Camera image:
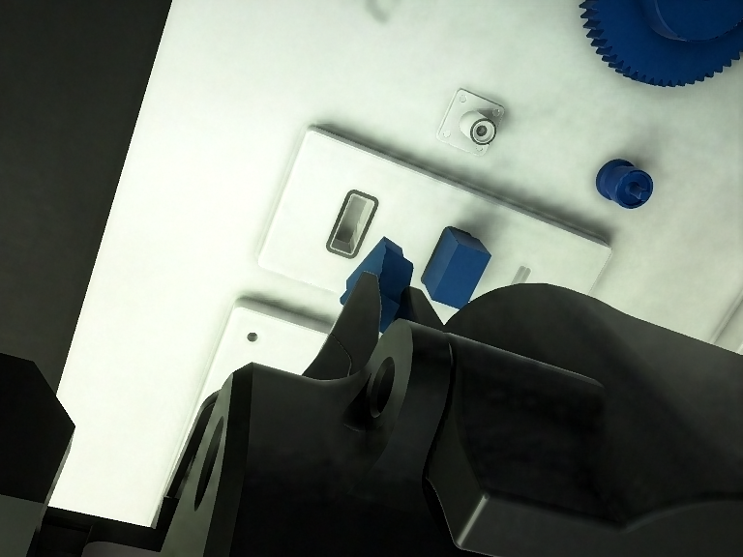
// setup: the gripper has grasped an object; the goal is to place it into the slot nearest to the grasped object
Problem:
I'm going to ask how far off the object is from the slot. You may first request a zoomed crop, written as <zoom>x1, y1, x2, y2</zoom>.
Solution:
<zoom>290, 160, 440, 310</zoom>
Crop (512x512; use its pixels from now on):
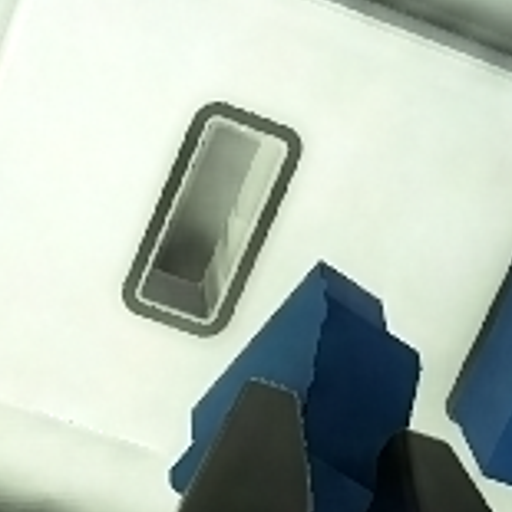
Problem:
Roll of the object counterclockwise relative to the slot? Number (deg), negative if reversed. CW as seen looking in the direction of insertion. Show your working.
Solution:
Across its leading end, its midline runs from (253,336) to (316,376)
Matched to the slot, that would run from (248,344) to (321,369)
So it's rolled about 14° clockwise
Final answer: -14
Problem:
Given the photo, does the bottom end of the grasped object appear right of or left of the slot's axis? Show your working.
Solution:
Leading end at (285,356), slot at (211,222)
Gap along the axis ≈ 33.6 mm
Pushed straight in, it lands at (245,232)
Its miss has a component of 29.7 px right
Scale that way ≈ 10.18 px/mm
Offset = 29.7 / 10.18 = 2.9 mm
Final answer: Right
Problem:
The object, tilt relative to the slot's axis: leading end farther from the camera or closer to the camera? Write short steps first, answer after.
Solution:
If it were straight, the object would be seen about 23° from end-on
It's seen about 29° from end-on
Its rear end leans 29 - 23 = 6° farther from the camera, so its leading end points closer to the camera
Final answer: Closer
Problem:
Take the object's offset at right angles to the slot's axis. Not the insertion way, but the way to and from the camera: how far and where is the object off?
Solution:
2.0 mm too far from the camera
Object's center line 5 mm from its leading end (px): (288,385)
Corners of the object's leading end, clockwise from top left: (320,258), (382,300), (251,450), (189,411)
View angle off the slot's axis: 19°
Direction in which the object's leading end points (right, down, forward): [-0.06, -0.50, 0.87]
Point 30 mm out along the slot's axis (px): (241,330)
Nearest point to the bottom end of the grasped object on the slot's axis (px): (245,345)
